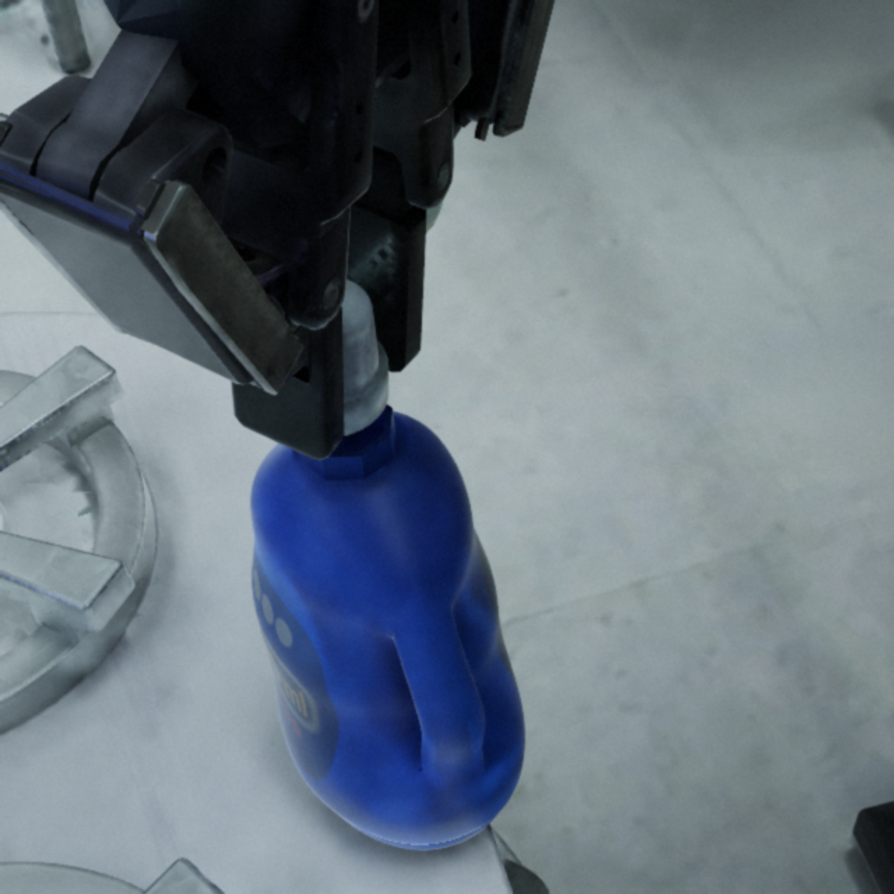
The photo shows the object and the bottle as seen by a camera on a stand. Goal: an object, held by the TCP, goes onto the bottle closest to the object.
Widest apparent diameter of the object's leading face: 126 px
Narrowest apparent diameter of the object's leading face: 88 px
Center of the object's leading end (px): (326,395)
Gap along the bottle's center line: 4.7 mm

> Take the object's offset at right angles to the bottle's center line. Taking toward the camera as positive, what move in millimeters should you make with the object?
3.6 mm

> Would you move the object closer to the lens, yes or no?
Yes

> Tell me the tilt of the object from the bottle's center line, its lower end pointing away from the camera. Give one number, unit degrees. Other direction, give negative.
+1
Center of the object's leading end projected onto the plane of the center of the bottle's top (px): (329,412)

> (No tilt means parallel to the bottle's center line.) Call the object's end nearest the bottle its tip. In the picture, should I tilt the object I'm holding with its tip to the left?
No
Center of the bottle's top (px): (344,422)
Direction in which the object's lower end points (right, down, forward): [-0.02, 0.69, 0.73]
